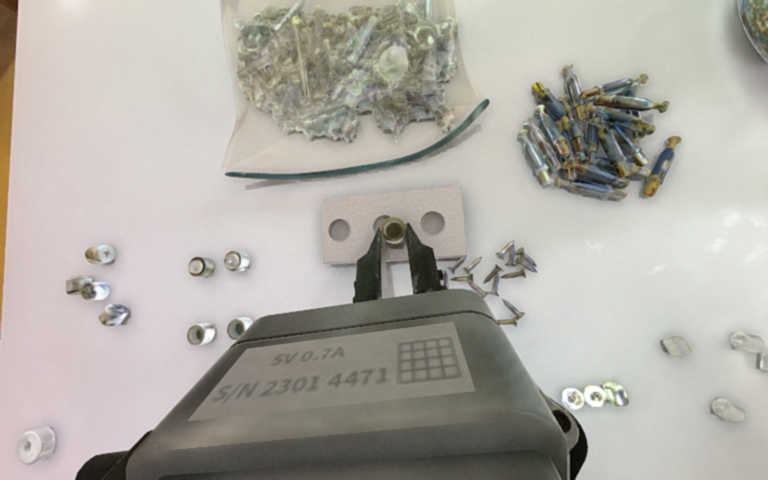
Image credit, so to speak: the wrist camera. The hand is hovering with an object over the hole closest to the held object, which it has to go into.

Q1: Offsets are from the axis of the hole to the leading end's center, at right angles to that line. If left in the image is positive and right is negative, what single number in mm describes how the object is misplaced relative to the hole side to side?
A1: -8.6 mm
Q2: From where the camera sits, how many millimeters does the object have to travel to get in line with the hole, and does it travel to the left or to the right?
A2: 8.6 mm, to the left
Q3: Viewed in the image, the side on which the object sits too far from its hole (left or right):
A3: Right
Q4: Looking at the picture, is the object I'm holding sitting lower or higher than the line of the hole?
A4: lower
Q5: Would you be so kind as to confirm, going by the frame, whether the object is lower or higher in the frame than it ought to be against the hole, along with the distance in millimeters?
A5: Lower, 5.5 mm
